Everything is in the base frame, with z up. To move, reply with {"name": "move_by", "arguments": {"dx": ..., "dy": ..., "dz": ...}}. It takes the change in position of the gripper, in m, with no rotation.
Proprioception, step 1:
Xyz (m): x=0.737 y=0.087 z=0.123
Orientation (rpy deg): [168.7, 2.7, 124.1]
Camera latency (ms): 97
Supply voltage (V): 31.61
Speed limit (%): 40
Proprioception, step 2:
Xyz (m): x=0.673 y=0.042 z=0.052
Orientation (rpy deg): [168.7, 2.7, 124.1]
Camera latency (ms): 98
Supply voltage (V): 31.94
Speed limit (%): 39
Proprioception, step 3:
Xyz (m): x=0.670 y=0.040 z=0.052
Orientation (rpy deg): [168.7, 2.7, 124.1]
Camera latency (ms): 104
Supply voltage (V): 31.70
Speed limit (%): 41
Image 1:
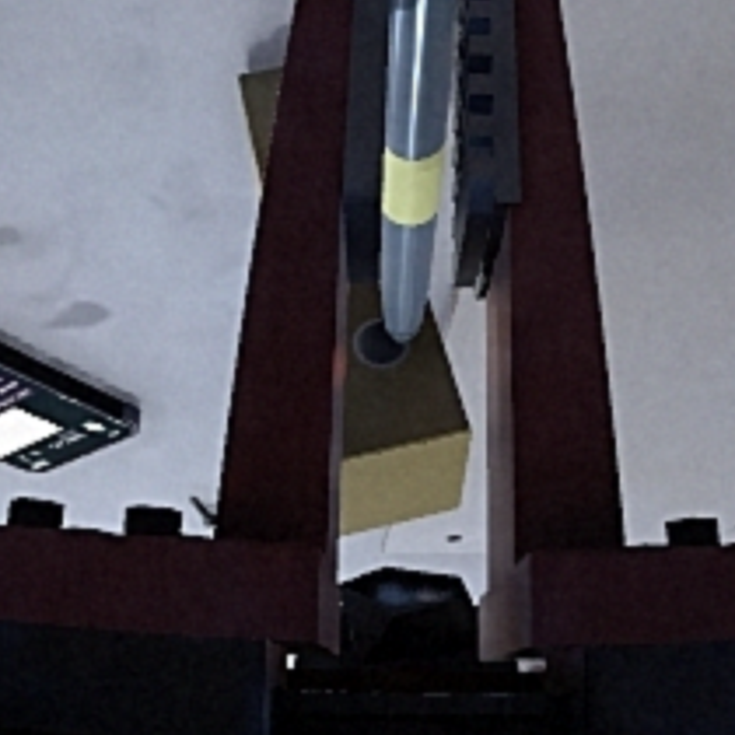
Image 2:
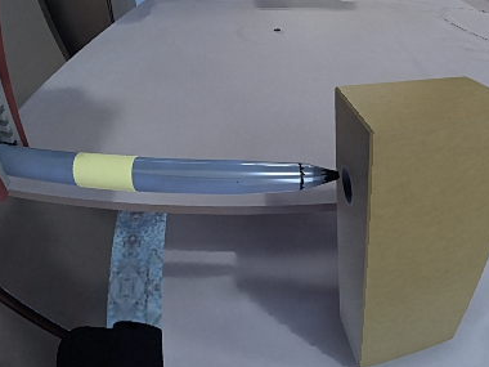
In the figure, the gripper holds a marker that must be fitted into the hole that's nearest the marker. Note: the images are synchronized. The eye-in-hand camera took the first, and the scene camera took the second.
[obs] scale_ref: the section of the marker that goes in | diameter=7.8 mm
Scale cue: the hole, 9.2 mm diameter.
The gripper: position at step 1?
x=0.737 y=0.087 z=0.123
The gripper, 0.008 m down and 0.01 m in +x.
{"name": "move_by", "arguments": {"dx": 0.010, "dy": 0.000, "dz": -0.008}}
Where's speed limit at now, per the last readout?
41%
